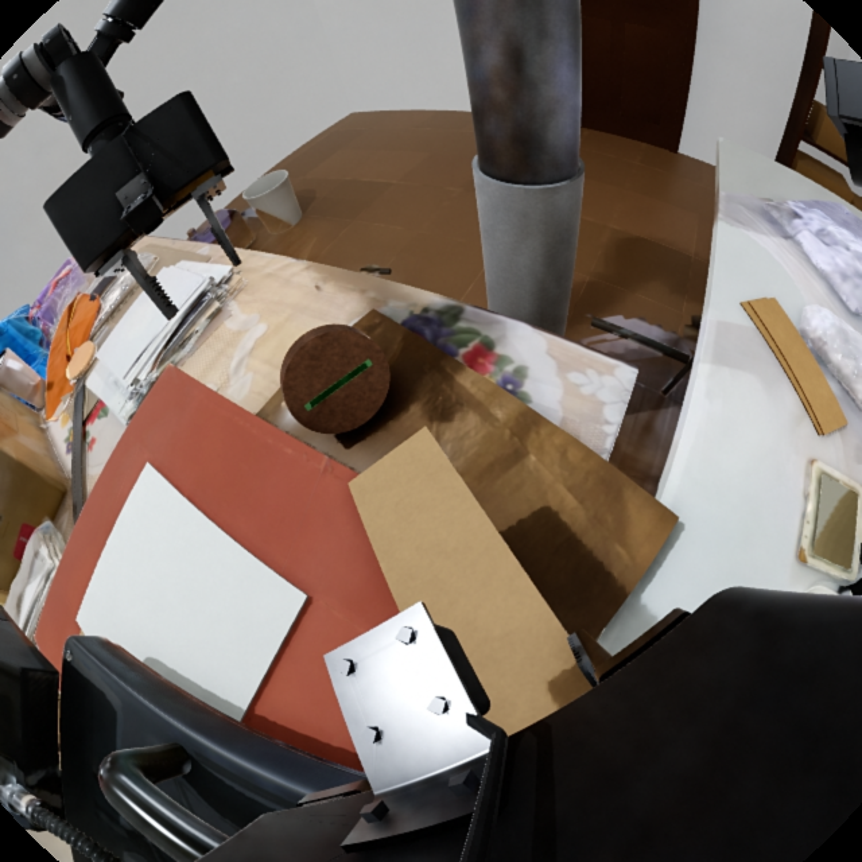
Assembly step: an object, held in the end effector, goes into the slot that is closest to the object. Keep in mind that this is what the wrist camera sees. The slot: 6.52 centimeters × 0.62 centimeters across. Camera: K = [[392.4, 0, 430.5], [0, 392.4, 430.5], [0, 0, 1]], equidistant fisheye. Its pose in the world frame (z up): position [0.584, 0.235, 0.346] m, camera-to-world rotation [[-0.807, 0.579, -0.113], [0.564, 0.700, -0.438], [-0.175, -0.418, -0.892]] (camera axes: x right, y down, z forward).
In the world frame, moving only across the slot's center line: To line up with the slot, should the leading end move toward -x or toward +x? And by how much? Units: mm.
0.7 mm +x

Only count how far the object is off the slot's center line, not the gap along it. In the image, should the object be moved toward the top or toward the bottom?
Bottom

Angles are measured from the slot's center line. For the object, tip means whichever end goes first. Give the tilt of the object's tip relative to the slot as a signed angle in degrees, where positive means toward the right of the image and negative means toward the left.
+2°

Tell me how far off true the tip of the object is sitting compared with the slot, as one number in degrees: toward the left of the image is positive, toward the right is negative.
-2°

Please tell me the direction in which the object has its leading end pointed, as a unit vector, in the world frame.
[-0.10, -0.94, -0.32]

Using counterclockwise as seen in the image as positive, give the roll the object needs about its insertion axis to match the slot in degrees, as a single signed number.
-5

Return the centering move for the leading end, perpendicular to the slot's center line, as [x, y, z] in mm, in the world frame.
[0.7, 2.4, -5.2]

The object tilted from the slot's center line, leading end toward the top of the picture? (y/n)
Yes

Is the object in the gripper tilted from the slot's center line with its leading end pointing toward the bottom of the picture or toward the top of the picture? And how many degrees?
8° up

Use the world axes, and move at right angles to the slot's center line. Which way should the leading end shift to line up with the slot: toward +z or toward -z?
-z

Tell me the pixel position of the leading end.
(387, 456)

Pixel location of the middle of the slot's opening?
(338, 384)

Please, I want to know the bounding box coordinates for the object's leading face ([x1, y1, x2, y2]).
[347, 425, 428, 485]

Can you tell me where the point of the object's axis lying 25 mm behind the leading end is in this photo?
(400, 483)

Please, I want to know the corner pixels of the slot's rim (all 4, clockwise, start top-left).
(307, 403), (365, 361), (368, 366), (311, 408)

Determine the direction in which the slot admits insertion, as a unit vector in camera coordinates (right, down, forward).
[-0.44, -0.46, 0.77]

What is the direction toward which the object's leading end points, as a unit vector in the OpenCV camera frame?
[-0.40, -0.58, 0.71]

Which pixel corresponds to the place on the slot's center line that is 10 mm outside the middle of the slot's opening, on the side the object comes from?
(340, 388)

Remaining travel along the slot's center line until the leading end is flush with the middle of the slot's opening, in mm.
Hard to tell from this far: roughly 119 to 156 mm. A closer look would help.

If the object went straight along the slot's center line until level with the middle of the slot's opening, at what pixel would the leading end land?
(335, 379)
